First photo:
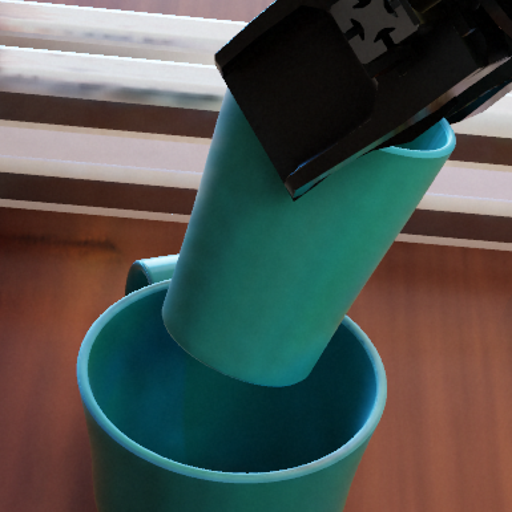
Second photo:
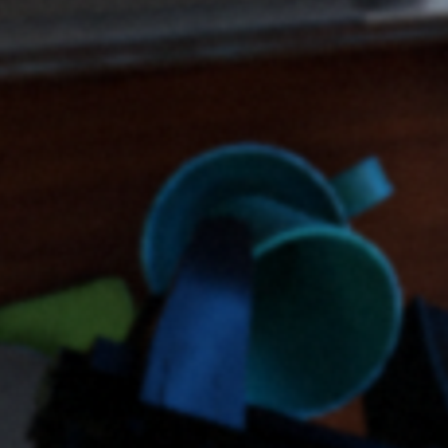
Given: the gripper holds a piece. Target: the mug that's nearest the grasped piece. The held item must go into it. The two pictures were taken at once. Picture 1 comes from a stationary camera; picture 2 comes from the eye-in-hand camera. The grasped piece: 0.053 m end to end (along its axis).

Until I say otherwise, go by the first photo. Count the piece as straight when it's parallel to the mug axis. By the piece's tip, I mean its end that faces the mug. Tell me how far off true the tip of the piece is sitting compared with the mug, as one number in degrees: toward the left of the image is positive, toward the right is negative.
16°
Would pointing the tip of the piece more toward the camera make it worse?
Yes
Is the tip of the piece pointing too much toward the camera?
Yes
